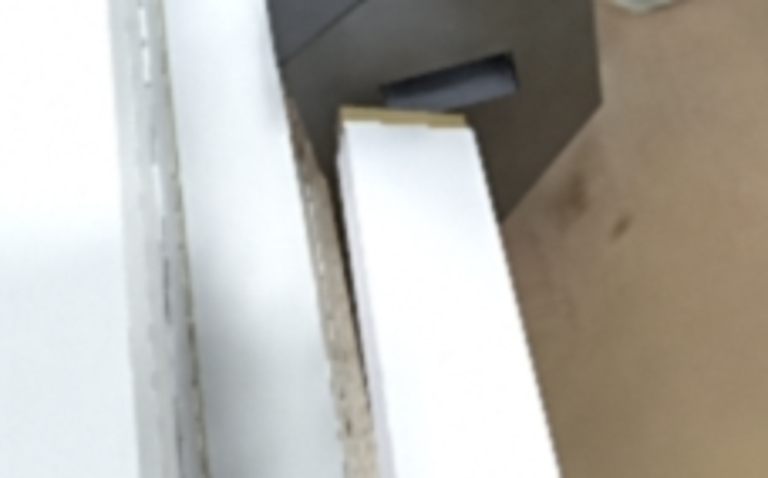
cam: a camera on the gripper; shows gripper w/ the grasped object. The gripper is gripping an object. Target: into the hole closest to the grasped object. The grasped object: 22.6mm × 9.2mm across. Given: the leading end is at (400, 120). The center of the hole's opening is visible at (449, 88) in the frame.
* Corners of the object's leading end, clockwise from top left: (339, 105), (464, 114), (458, 135), (335, 126)
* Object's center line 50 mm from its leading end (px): (440, 331)
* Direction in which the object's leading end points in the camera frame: [-0.15, -0.74, 0.65]
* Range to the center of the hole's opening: 21.9 cm
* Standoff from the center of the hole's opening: 3.4 mm
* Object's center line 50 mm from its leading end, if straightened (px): (455, 358)
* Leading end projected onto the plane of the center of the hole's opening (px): (396, 106)
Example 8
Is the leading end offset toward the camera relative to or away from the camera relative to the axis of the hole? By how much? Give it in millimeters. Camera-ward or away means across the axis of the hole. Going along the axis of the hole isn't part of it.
Away, 1.1 mm
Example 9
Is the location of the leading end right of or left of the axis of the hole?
Left
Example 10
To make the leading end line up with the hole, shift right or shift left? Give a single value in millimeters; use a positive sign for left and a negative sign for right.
-9.9
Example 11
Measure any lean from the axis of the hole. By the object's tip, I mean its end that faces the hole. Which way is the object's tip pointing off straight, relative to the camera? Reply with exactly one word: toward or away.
away
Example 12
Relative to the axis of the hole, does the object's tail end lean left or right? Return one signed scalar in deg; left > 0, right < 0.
1
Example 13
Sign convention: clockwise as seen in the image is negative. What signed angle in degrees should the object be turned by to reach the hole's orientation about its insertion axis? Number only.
23
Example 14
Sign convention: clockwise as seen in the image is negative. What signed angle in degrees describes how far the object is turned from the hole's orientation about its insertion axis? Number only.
-23
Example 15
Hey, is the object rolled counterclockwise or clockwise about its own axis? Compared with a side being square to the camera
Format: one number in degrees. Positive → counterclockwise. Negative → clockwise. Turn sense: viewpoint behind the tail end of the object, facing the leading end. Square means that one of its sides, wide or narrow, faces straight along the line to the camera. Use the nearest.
-19
